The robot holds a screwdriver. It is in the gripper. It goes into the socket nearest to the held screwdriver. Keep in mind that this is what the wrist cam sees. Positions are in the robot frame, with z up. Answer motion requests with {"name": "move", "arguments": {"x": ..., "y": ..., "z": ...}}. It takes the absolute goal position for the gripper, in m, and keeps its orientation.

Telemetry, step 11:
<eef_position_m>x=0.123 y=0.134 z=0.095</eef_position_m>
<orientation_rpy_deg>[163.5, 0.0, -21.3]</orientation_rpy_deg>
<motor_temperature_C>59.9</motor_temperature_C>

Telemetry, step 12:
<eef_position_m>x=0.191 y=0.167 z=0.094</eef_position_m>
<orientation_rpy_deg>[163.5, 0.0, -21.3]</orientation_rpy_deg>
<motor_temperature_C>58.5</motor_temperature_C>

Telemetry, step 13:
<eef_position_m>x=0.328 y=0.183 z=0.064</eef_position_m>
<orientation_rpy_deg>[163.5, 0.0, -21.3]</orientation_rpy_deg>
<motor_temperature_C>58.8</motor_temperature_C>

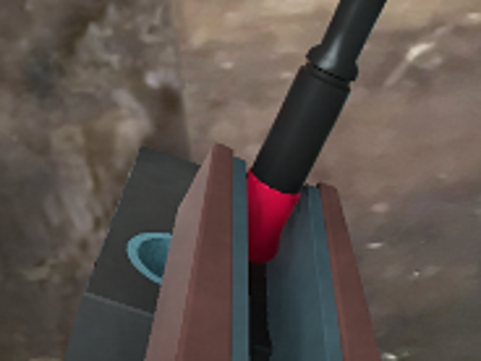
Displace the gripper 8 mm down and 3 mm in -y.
{"name": "move", "arguments": {"x": 0.328, "y": 0.180, "z": 0.056}}
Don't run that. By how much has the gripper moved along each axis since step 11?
x=0.205 y=0.049 z=-0.031
